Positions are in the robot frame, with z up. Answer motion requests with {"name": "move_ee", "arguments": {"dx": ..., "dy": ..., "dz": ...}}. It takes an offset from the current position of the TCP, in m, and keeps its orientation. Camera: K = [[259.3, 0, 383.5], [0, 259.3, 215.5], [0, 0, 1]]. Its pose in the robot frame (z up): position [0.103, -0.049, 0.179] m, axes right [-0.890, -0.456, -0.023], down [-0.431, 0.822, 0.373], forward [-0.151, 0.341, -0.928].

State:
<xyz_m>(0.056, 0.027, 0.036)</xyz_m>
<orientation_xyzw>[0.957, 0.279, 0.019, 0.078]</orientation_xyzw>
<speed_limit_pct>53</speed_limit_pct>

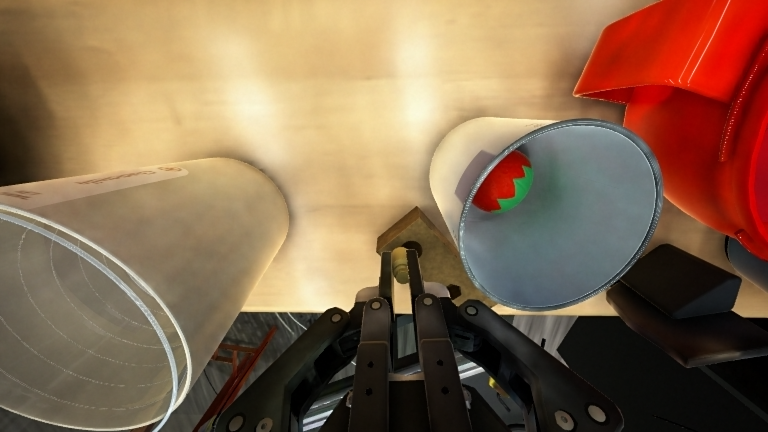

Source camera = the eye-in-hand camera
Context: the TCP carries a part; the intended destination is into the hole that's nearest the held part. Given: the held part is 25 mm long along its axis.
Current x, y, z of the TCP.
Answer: (0.056, 0.027, 0.036)
